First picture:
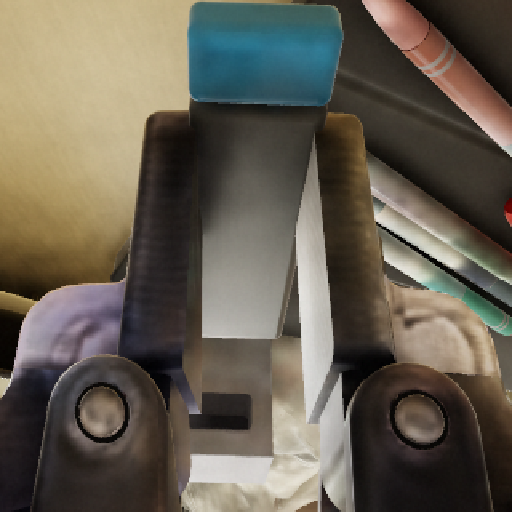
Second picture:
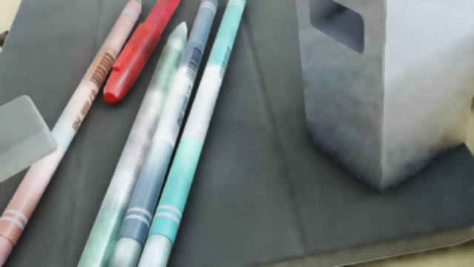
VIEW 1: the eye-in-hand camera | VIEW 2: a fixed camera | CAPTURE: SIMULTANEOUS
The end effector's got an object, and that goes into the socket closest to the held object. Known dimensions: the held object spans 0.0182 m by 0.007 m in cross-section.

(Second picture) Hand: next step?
Tilt the object's tail end 3 degrees toward the top of the picture and 3 degrees nearer to the camera, pivoting on its leading end. Move the object 9 mm toward the bottom of the picture. Then guide it straight in.
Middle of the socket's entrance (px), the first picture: (216, 410)
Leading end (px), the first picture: (237, 326)
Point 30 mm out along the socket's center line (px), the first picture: (217, 377)
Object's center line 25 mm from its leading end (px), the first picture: (244, 254)
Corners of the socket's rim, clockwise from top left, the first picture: (182, 391), (252, 393), (252, 430), (179, 428)
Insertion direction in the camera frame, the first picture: [-0.02, 0.53, 0.85]
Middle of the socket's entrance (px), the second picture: (335, 21)
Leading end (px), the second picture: (43, 119)
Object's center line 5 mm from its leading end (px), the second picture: (22, 130)
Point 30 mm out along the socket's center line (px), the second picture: (246, 64)
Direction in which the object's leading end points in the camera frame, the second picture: [0.82, -0.50, 0.27]
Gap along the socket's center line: 82 mm
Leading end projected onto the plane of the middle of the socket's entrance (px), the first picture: (228, 435)
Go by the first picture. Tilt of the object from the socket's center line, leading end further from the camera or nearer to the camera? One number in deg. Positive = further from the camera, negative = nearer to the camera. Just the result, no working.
-5
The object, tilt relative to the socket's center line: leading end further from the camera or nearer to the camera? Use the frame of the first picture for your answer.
Nearer
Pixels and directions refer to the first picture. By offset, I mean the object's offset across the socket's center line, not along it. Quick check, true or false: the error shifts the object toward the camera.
True
